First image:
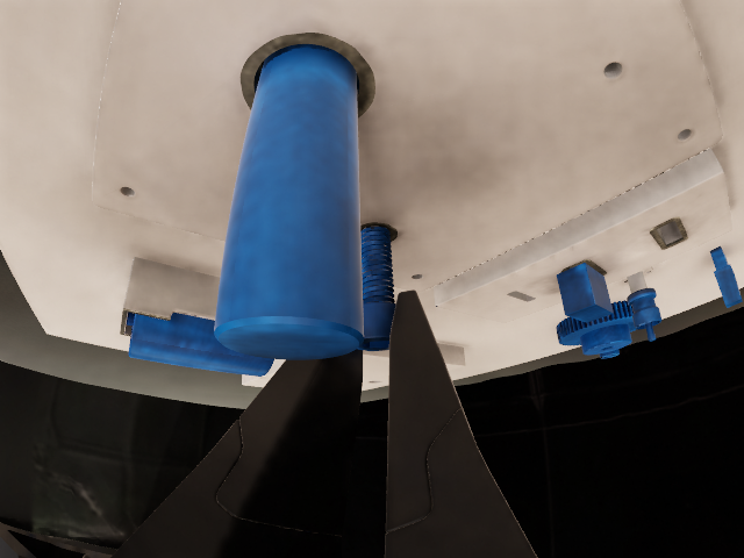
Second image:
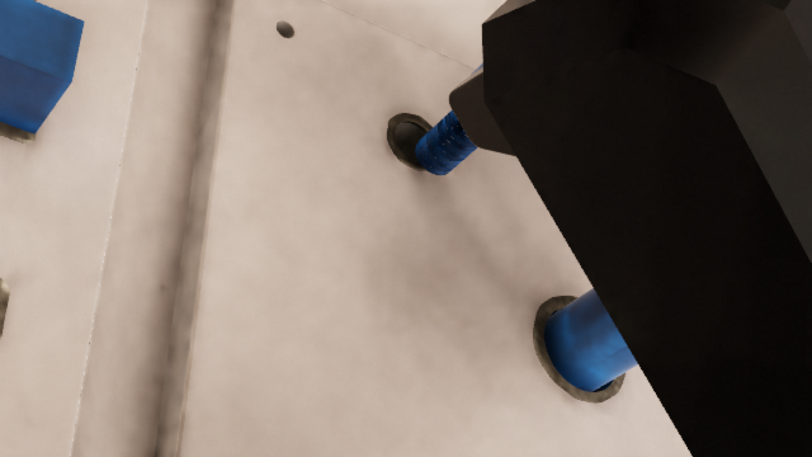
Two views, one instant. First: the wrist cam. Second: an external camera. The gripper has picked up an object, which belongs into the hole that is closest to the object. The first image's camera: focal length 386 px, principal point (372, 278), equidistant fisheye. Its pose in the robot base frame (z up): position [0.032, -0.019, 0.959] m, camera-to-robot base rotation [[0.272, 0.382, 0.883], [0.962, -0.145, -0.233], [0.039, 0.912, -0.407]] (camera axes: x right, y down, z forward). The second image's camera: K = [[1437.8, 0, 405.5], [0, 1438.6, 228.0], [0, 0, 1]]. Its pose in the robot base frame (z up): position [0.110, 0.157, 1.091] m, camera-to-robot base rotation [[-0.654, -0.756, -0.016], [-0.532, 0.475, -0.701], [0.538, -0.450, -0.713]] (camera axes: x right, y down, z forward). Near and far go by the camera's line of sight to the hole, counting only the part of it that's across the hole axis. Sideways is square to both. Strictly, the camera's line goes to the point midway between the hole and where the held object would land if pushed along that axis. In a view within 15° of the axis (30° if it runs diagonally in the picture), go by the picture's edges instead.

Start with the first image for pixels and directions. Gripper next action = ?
Move the object 4.6 mm farther from the camera. Then slide it straight in.
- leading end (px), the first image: (373, 233)
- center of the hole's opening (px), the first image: (373, 235)
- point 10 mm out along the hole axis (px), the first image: (375, 269)
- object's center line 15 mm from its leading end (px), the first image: (376, 290)
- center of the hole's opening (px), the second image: (414, 141)
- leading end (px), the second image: (433, 156)
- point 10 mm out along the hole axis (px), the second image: (444, 114)
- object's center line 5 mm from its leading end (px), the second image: (448, 143)
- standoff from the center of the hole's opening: 2.3 mm
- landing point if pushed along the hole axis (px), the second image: (426, 162)
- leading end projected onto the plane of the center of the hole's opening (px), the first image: (373, 226)
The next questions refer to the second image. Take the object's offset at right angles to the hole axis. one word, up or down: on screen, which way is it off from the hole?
down
